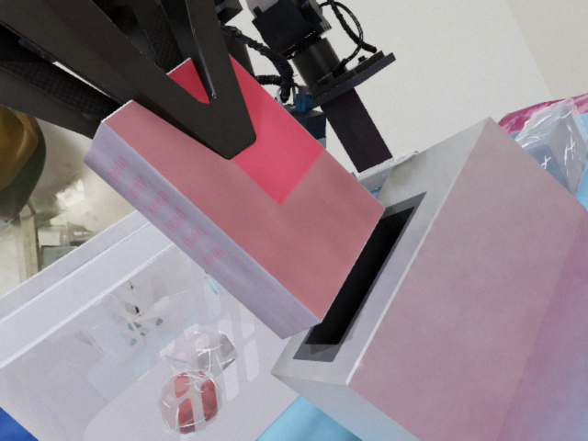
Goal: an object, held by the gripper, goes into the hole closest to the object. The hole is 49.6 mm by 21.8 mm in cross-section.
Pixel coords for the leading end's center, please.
(337, 271)
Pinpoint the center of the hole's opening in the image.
(359, 274)
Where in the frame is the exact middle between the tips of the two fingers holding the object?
(226, 168)
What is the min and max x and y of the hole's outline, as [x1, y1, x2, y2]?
[304, 205, 415, 344]
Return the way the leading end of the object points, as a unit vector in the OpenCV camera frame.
[0.72, 0.68, 0.15]
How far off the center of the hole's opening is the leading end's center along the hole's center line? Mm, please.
9.0 mm
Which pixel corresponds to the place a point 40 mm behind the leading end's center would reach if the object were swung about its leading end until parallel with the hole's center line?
(227, 183)
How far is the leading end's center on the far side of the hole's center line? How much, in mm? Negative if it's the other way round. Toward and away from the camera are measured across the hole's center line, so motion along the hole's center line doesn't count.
-7.4
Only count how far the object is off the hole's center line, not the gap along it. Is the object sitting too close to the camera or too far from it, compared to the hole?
Too close
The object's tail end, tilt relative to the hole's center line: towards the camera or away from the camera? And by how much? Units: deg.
away, 3°
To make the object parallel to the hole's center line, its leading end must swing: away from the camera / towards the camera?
away
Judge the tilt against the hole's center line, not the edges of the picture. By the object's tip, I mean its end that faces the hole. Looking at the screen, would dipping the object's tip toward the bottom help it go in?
No
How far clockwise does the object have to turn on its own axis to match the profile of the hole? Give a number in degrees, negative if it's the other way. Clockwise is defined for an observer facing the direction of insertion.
+15
